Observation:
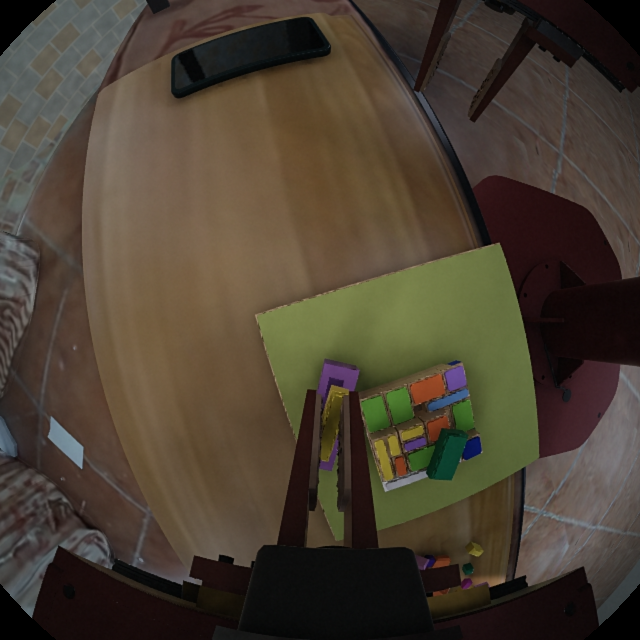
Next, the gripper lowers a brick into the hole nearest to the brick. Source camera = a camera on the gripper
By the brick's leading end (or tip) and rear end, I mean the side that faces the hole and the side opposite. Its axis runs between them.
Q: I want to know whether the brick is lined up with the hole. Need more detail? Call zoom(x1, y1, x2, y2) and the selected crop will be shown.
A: zoom(250, 340, 390, 480)
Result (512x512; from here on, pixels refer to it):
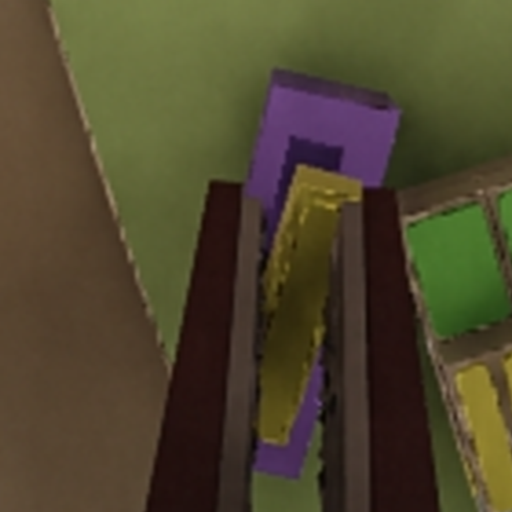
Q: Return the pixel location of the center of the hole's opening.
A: x=293, y=238
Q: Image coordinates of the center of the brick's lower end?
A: x=291, y=293
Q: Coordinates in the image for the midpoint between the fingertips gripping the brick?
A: x=296, y=261
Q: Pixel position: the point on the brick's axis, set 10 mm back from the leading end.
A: x=292, y=323
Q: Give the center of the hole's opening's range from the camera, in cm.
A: 17.1 cm
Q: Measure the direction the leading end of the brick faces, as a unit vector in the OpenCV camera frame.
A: [0.02, 0.00, 1.00]
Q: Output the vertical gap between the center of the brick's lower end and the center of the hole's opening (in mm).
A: 42.9
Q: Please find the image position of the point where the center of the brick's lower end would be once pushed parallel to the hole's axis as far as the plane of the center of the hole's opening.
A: x=287, y=207
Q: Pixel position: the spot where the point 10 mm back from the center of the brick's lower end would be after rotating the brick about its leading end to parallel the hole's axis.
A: x=293, y=321
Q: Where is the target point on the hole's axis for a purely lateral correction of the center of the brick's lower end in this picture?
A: x=298, y=332
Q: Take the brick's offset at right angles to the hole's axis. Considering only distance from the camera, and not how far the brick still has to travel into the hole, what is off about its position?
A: It is too close to the camera
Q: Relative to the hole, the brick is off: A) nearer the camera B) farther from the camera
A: A
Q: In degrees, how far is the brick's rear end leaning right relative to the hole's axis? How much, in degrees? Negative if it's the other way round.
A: -0.3
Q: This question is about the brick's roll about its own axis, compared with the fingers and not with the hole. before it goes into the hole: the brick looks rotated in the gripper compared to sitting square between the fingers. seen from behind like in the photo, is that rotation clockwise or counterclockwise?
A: clockwise
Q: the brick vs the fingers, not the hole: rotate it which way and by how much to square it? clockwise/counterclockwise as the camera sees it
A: counterclockwise, 13.2°
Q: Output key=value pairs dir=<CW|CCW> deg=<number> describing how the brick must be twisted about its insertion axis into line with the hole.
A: dir=CCW deg=2.6
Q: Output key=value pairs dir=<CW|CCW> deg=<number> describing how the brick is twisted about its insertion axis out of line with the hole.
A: dir=CW deg=2.6
